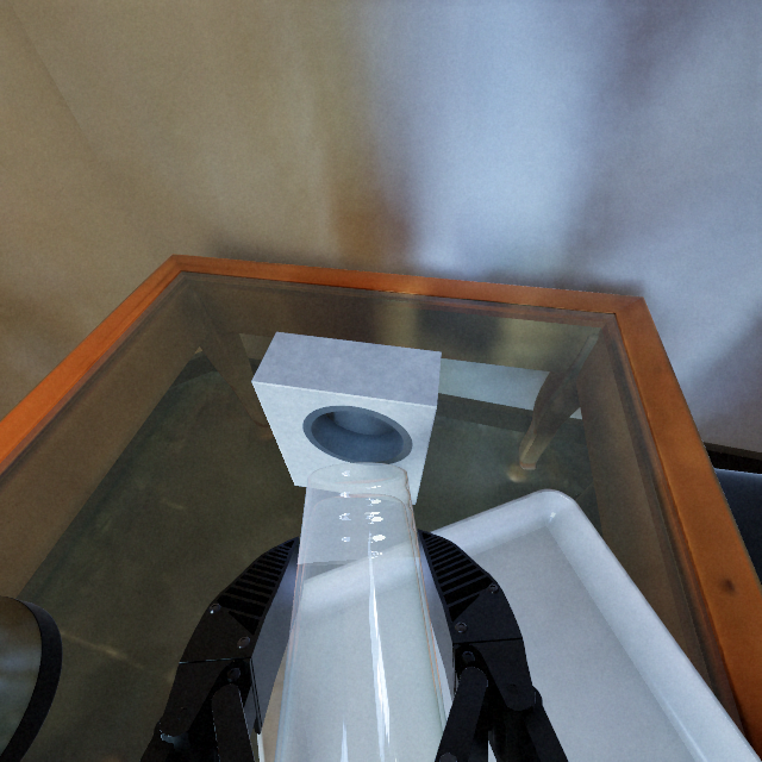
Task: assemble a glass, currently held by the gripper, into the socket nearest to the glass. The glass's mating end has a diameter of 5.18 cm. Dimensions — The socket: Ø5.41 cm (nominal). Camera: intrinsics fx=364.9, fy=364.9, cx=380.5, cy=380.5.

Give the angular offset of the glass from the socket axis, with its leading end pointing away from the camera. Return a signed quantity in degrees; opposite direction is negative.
-10
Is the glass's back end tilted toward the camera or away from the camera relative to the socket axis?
away
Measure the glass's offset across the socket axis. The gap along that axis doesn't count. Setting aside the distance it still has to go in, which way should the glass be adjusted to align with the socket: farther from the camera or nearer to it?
Farther
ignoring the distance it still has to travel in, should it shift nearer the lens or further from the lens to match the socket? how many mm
further from the lens, 13.7 mm
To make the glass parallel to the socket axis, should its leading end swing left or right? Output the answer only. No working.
right
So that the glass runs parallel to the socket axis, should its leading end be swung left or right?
right
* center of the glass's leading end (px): [357, 474]
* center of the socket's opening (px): [357, 438]
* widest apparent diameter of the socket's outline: 94 px
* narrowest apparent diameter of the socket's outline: 47 px
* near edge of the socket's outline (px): [362, 413]
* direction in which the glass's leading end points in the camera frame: [-0.05, -0.88, 0.46]
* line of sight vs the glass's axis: 76°
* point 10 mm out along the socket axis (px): [353, 454]
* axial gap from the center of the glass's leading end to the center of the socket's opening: 27.1 mm
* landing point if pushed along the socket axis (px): [367, 428]
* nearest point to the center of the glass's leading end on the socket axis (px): [346, 482]
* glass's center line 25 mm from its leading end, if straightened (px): [346, 524]
